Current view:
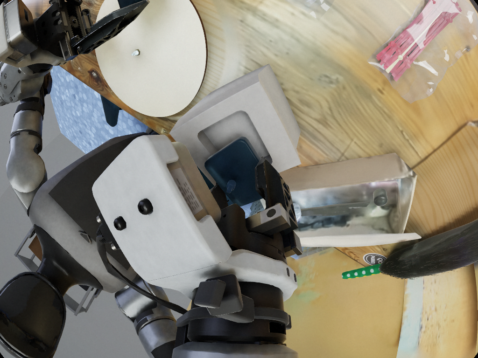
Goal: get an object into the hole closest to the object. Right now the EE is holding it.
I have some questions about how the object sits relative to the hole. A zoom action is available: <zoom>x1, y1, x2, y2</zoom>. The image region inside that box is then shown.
<zoom>160, 80, 340, 260</zoom>
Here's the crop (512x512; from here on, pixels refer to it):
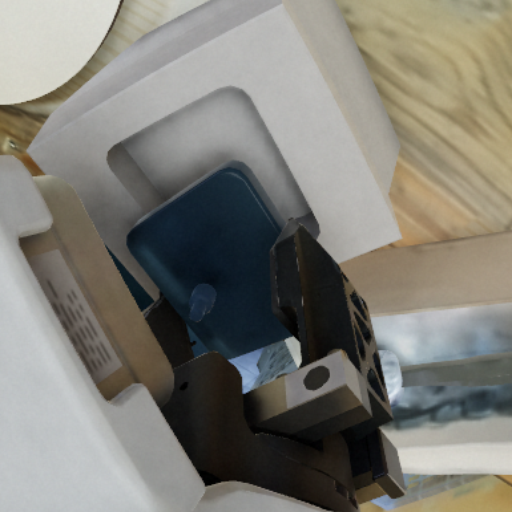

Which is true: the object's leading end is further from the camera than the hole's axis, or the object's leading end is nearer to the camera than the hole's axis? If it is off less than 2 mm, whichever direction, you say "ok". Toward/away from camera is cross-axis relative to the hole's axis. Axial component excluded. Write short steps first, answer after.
Leading end at [234, 263], hole at [219, 194]
Gap along the axis ≈ 11.5 mm
Pushed straight in, it lands at [235, 242]
Its miss has a component of 46.2 px further from the camera
Scale that way ≈ 2.41 px/mm
Offset = 46.2 / 2.41 = 19.2 mm
So: Further

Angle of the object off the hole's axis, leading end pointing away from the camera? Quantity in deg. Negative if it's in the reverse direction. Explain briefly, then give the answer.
If it were straight, the object would be seen about 40° from end-on
It's seen about 26° from end-on
Its rear end leans 40 - 26 = 14° nearer to the camera, so its leading end points further from the camera
So: +14

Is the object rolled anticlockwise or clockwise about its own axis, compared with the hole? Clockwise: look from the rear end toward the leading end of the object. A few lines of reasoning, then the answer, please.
Across its leading end, its midline runs from [181, 191] to [283, 329]
Matched to the hole, that would run from [190, 186] to [274, 333]
So it's rolled about 7° anticlockwise
So: Anticlockwise

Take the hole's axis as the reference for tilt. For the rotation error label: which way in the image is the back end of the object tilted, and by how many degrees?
Left, 7°
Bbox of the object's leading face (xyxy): [127, 152, 340, 357]
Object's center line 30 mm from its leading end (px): [219, 306]
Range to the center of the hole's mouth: 19.0 cm
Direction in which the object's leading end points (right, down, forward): [0.16, -0.44, 0.89]
